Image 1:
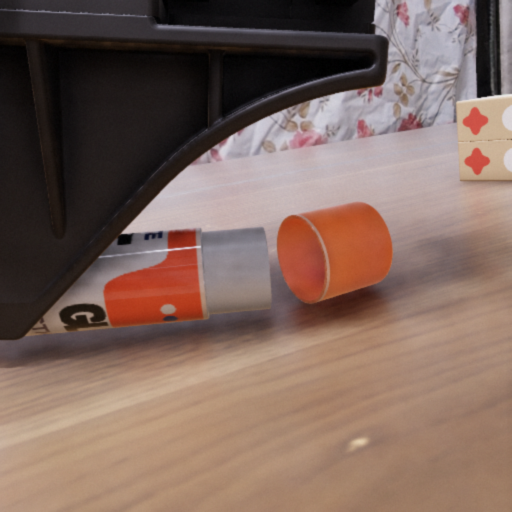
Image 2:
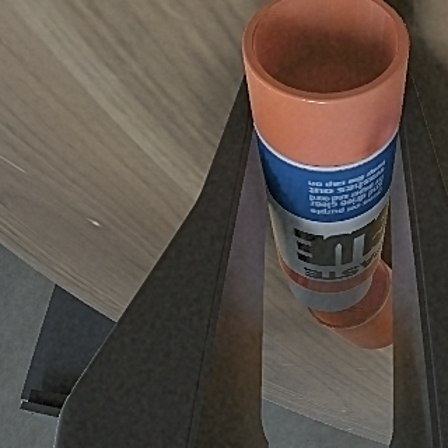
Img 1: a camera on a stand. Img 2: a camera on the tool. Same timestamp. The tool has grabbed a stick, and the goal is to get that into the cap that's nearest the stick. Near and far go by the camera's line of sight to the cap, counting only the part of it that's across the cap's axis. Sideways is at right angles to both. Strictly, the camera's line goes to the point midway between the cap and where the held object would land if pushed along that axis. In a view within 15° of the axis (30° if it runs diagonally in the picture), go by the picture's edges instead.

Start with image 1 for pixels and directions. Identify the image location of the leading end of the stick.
[266, 267]
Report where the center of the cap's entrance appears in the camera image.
[300, 259]
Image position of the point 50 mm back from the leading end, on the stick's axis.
[93, 282]
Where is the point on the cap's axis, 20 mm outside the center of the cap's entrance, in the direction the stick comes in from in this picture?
[241, 275]
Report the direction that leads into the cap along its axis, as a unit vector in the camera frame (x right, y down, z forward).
[0.87, -0.22, 0.45]
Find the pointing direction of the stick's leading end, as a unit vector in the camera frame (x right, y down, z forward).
[0.99, -0.09, 0.06]
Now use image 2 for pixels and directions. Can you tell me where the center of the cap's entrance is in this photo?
[346, 287]
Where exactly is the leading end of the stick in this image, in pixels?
[329, 273]
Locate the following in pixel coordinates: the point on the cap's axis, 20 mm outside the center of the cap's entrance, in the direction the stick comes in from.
[317, 261]
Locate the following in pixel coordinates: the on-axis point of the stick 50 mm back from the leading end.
[328, 188]
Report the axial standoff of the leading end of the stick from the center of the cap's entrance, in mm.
11.7 mm
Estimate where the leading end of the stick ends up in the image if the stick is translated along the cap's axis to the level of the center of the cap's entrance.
[346, 288]
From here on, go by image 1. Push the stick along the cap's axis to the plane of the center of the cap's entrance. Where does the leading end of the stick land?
[300, 258]
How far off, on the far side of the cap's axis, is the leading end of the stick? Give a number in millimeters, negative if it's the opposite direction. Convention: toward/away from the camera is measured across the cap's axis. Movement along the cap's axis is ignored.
-0.1
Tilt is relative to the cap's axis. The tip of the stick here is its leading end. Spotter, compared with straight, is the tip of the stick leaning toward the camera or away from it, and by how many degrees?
Toward the camera, 23°
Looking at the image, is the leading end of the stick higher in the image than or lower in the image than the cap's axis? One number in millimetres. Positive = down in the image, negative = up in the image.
-0.3
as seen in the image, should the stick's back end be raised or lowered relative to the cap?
it should be lowered.
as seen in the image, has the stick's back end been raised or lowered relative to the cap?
it's been raised.
